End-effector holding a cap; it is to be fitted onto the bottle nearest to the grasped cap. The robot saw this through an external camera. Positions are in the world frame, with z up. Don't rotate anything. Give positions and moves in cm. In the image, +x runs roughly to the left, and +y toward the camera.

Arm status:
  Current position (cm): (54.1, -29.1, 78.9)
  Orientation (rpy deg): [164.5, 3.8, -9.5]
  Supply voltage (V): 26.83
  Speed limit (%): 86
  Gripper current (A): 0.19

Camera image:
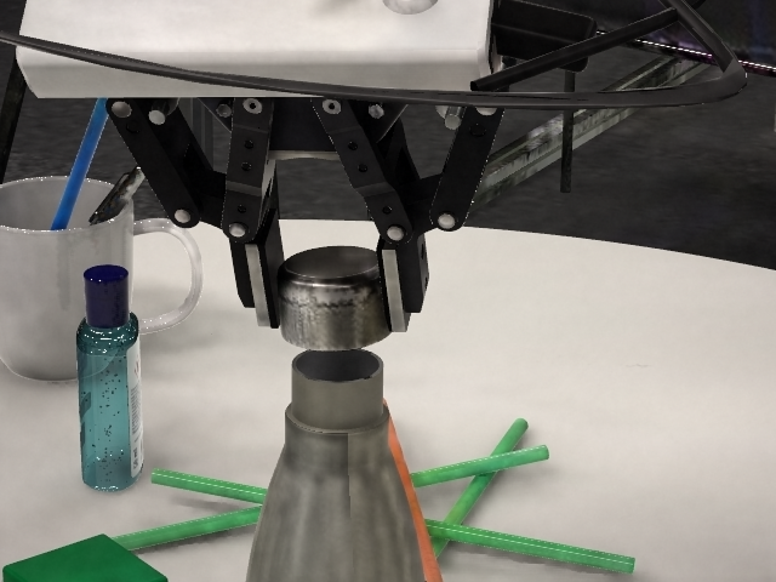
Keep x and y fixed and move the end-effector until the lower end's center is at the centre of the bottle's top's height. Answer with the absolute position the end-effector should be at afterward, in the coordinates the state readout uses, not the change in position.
(54.1, -29.1, 77.7)
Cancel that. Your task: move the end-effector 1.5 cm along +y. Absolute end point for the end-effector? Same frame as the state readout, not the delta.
(54.1, -27.6, 78.9)
